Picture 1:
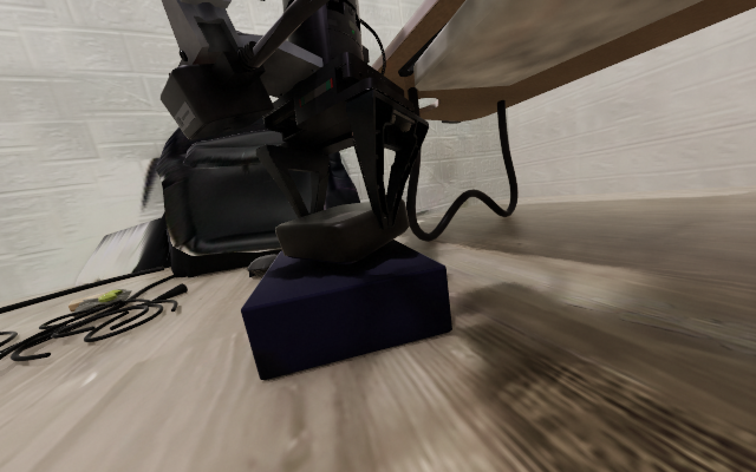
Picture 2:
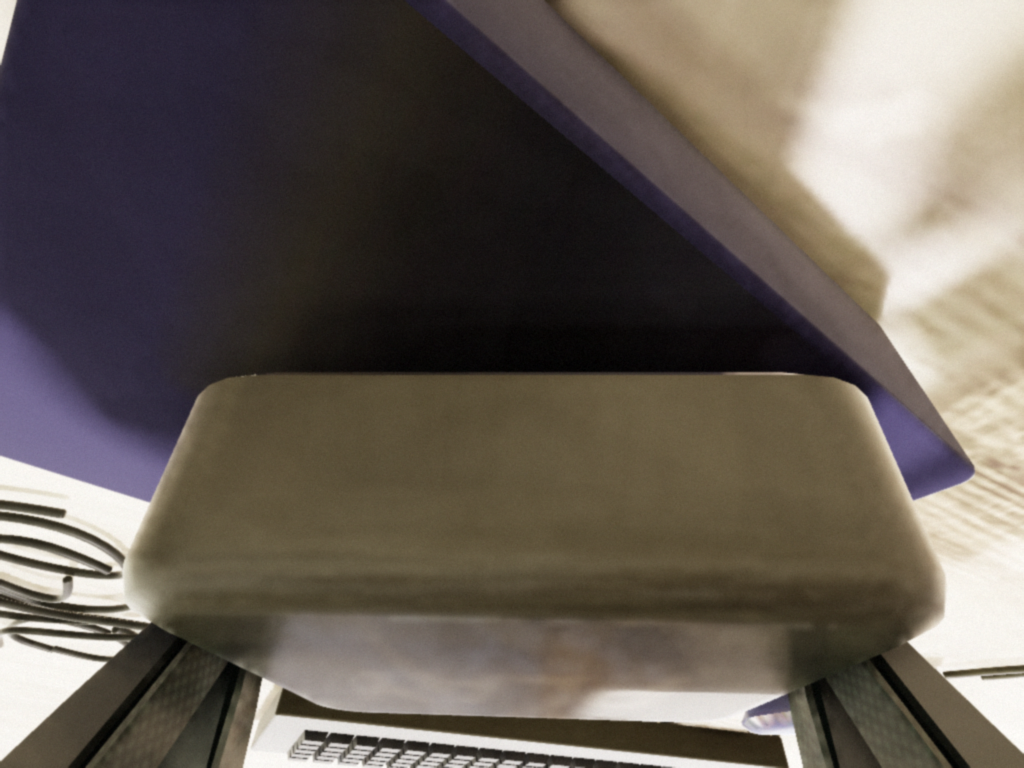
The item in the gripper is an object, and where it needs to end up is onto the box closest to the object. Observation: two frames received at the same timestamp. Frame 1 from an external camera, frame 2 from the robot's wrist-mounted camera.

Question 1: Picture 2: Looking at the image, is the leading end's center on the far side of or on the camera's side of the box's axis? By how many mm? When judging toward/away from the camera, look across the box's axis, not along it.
3.4 mm to the camera's side
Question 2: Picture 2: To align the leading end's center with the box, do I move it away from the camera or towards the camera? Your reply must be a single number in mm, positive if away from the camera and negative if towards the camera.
3.4
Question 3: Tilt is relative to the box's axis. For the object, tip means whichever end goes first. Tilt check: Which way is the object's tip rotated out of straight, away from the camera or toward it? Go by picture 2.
The tip is rotated 6° toward the camera.
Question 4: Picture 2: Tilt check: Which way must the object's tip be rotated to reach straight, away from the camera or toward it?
The tip must be rotated 6° away from the camera.
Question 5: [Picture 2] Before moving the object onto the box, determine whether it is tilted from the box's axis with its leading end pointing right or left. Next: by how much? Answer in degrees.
1 degree left
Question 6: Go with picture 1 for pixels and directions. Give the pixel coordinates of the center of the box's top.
[336, 255]
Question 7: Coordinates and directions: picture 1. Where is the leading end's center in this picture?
[348, 243]
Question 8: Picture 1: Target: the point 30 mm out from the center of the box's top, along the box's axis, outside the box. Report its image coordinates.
[330, 223]
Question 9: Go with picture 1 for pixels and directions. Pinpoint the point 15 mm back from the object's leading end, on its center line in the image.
[344, 227]
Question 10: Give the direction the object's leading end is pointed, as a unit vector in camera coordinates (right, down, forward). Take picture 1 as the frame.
[0.20, 0.94, 0.26]
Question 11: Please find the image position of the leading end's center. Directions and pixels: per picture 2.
[525, 503]
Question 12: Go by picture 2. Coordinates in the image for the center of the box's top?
[438, 453]
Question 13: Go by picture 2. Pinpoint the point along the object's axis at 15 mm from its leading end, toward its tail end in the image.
[524, 588]
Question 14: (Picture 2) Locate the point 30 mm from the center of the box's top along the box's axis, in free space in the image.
[412, 605]
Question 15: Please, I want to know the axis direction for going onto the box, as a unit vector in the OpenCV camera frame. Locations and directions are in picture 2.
[0.04, -0.72, 0.70]
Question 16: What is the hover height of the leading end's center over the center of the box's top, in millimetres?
11.5
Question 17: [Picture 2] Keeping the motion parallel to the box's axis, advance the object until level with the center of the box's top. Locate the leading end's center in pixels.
[527, 451]
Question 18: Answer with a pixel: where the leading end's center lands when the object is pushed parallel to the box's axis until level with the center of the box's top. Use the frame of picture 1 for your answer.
[350, 256]
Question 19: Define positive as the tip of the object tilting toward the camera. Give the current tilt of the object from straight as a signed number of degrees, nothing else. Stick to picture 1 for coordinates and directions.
-4
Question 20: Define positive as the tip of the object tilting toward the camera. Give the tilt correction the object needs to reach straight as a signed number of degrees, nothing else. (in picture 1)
4
